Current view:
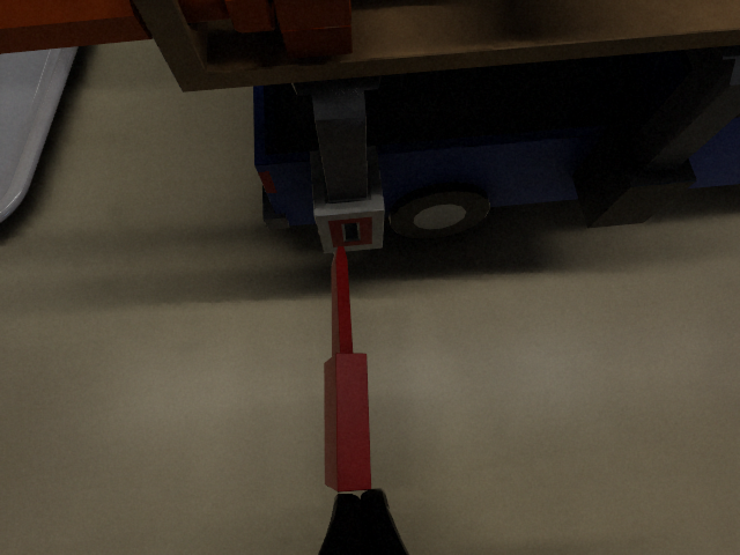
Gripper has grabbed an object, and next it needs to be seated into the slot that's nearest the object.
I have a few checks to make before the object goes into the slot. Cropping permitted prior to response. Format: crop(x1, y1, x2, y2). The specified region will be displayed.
crop(270, 200, 420, 350)
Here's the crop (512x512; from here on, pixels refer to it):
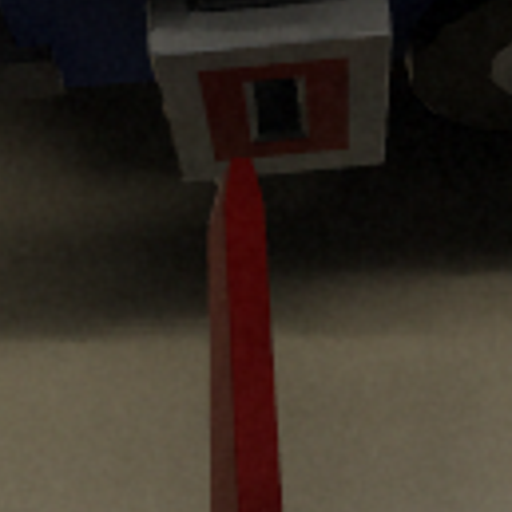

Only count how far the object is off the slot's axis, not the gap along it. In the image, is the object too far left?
Yes

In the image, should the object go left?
No

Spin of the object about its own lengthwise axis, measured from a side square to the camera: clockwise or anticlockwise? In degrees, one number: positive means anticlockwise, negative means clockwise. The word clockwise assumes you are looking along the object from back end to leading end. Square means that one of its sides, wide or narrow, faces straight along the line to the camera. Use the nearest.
-13

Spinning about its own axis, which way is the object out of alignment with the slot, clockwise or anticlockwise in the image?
It's out clockwise.

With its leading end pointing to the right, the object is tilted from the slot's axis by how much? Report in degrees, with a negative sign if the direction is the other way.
3

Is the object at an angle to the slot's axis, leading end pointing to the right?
yes

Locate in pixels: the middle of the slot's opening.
x=277, y=111

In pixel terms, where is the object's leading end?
x=235, y=167

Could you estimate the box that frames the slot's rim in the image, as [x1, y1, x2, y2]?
[248, 79, 303, 140]

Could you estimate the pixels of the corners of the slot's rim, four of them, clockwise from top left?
x=248, y=83, x=301, y=79, x=303, y=136, x=255, y=140

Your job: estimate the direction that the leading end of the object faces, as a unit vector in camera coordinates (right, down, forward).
[-0.04, -0.95, 0.32]

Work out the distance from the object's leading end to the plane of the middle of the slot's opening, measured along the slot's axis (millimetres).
5.8 mm

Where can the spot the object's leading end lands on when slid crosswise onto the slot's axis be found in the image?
x=282, y=164

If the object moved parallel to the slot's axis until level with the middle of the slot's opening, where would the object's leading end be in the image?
x=231, y=114

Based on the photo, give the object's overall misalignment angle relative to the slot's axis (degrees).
3°
